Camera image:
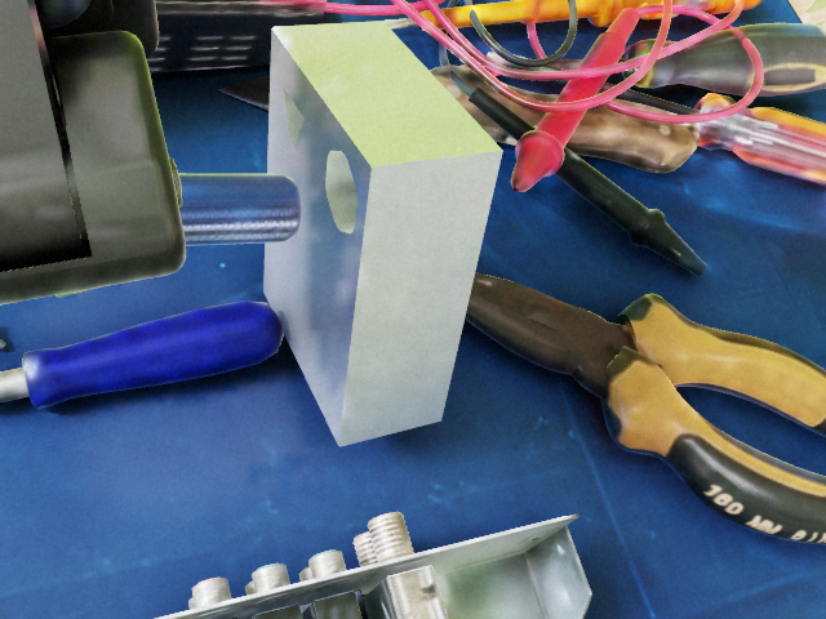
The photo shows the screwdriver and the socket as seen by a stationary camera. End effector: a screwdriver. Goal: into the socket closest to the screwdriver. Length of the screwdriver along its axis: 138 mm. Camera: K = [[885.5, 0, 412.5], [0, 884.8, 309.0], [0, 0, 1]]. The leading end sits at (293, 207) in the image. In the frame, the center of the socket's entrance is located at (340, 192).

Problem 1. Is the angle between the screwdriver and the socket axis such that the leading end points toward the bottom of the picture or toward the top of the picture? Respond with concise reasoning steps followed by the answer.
Leading end at (293, 207)
20 mm back along its center line: (205, 209)
If it were straight, that would be at (204, 220)
The difference has a component of 10.7 px toward the top of the picture
At about 4.71 px/mm, that's 10.7 / 4.71 = 2.3 mm
Its back end leans asin(2.3 / 20) = 7° that way, so its leading end points toward the bottom of the picture
Answer: down

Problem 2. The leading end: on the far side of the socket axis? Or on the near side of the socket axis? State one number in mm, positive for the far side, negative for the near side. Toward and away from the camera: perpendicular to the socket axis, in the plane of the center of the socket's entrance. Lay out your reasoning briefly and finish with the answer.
Leading end at (293, 207), socket at (340, 192)
Gap along the axis ≈ 9.9 mm
Pushed straight in, it lands at (334, 202)
Its miss has a component of 7.4 px to the far side
Scale that way ≈ 1.49 px/mm
Offset = 7.4 / 1.49 = 5.0 mm
Answer: 5.0

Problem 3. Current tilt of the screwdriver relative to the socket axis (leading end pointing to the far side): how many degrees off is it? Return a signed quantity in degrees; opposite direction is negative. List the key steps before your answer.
Leading end at (293, 207)
20 mm back along its center line: (205, 209)
If it were straight, that would be at (204, 220)
The difference has a component of 1.6 px to the near side
At about 0.93 px/mm, that's 1.6 / 0.93 = 1.7 mm
Its back end leans asin(1.7 / 20) = 5° that way, so its leading end points to the far side
Answer: 5
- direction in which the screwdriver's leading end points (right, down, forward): [0.87, -0.07, 0.48]
